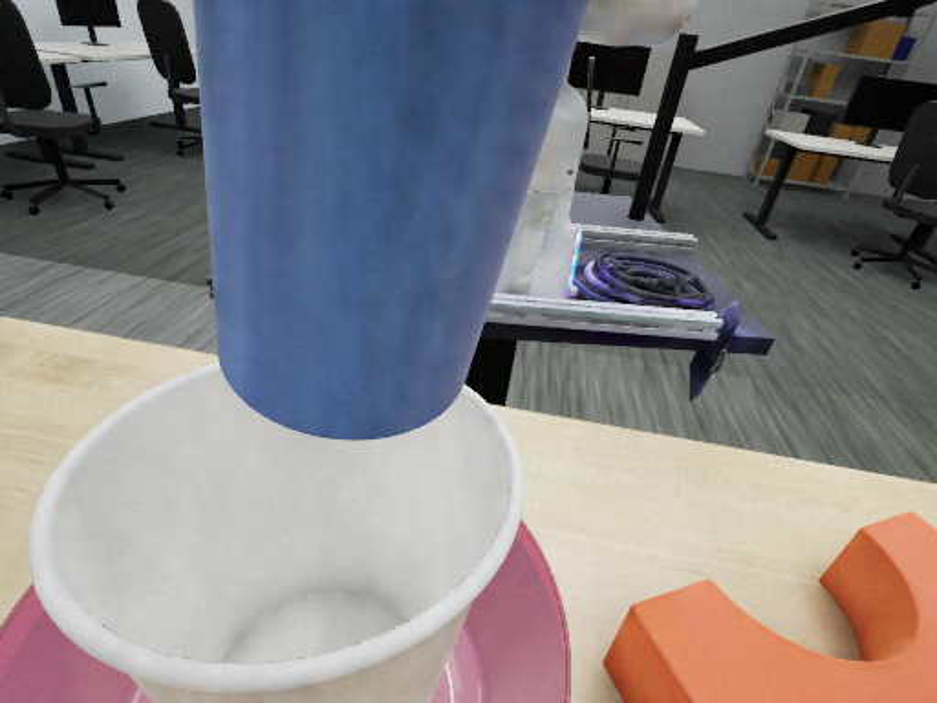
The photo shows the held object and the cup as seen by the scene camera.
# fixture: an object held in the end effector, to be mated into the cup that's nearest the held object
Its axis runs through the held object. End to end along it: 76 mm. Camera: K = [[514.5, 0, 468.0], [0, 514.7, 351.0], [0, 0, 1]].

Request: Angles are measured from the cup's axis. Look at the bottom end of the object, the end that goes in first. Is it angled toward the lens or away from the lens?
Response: away

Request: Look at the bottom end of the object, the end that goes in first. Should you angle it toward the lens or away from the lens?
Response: toward

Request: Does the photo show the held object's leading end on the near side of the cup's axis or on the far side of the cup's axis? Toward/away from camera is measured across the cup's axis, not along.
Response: far side

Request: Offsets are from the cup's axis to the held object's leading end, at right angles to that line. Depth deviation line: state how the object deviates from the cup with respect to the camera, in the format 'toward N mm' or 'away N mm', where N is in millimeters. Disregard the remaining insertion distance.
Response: away 1.7 mm

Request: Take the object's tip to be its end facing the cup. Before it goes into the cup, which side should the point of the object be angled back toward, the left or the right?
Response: It should be angled back toward the right.

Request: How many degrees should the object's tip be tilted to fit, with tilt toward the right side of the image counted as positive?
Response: 6°

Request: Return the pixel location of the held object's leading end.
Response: (350, 350)

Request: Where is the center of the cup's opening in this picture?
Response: (308, 456)

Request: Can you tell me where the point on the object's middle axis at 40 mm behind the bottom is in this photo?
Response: (390, 101)

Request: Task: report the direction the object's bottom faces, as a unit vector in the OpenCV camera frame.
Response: [-0.26, 0.75, 0.61]

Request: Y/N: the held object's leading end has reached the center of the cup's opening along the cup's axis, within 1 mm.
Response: no

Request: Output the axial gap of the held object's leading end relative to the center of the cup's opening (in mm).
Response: 21.8 mm

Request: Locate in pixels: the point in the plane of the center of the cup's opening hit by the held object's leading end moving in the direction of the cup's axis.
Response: (350, 446)

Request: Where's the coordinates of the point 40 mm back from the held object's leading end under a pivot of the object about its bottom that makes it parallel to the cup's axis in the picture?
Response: (352, 85)

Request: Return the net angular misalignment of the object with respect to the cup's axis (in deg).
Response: 11 degrees
